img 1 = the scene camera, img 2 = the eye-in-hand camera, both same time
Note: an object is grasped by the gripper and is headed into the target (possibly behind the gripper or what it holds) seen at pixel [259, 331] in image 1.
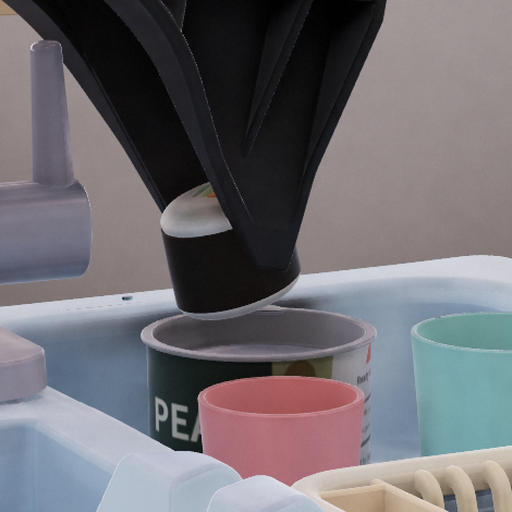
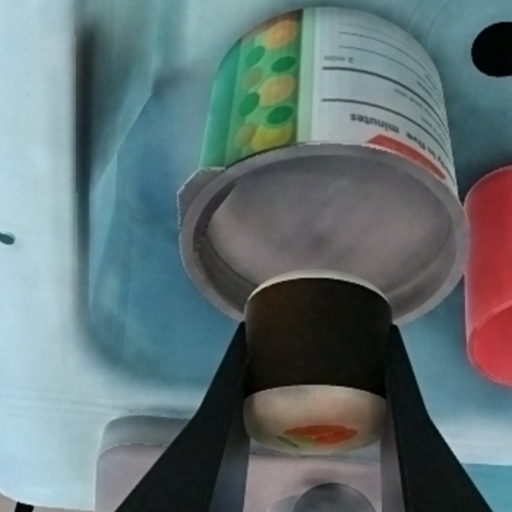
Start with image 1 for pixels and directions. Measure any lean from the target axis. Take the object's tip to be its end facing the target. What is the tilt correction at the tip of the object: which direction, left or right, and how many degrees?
Left, 12°
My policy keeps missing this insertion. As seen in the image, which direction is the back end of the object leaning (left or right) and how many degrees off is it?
Left, 12 degrees
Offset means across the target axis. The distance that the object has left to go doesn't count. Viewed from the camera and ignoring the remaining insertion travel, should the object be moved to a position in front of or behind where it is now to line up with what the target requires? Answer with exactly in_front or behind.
behind
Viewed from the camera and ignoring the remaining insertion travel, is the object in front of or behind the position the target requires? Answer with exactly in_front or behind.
in_front
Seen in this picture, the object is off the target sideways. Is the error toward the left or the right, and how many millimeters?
Toward the left, 4.6 mm
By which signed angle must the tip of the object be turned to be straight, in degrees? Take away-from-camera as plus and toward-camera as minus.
-9°
